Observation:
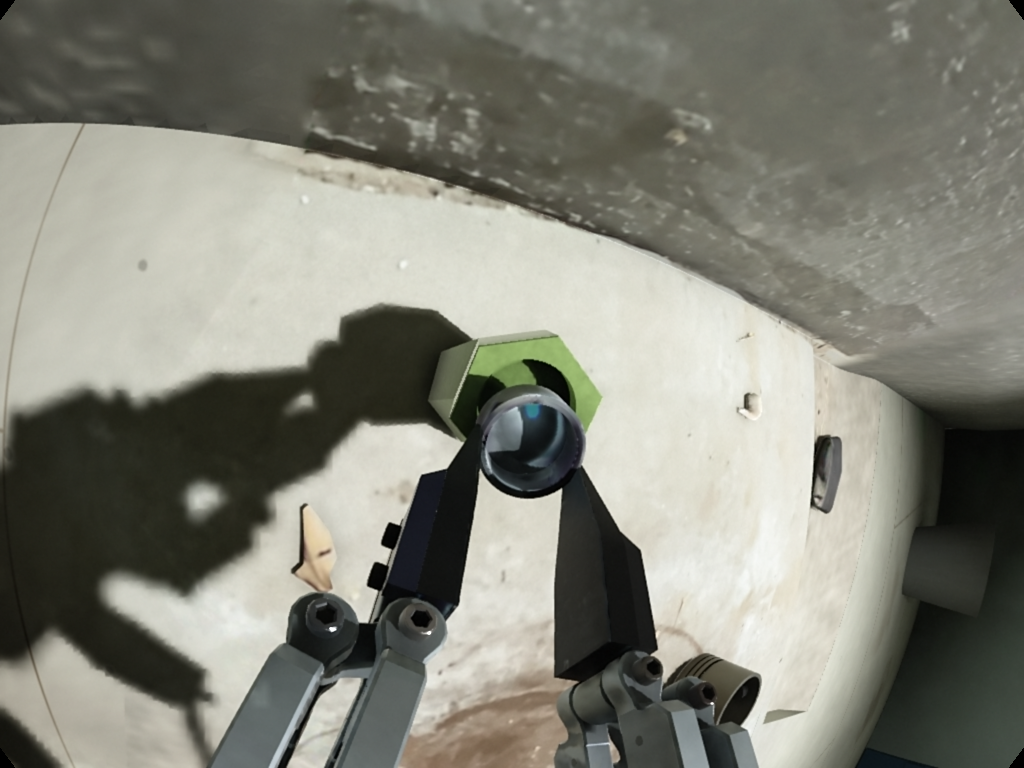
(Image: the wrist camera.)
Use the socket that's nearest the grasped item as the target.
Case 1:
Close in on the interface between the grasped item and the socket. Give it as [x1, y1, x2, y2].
[400, 330, 630, 560]
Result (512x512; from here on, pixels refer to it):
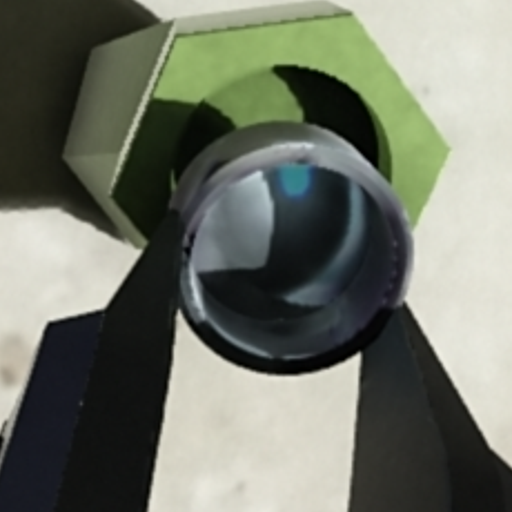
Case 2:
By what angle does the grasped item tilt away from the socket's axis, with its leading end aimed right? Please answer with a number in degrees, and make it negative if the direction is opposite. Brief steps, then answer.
Leading end at (276, 227)
10 mm back along its center line: (286, 250)
If it were straight, that would be at (283, 250)
The difference has a component of 2.2 px right
At about 8.02 px/mm, that's 2.2 / 8.02 = 0.3 mm
Its tail end leans asin(0.3 / 10) = 2° that way, so its leading end points left
So: -2
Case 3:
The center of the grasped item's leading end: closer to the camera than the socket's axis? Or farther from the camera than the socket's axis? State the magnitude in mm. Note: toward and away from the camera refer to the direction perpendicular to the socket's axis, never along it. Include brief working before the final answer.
Leading end at (276, 227), socket at (282, 175)
Gap along the axis ≈ 4.1 mm
Pushed straight in, it lands at (273, 218)
Its miss has a component of 37.7 px farther from the camera
Scale that way ≈ 6.95 px/mm
Offset = 37.7 / 6.95 = 5.4 mm
So: farther, 5.4 mm
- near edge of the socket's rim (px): (245, 71)
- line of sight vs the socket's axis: 15°
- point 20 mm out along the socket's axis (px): (300, 216)
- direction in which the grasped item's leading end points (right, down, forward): [-0.10, -0.18, 0.98]
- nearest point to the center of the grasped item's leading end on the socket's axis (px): (286, 182)
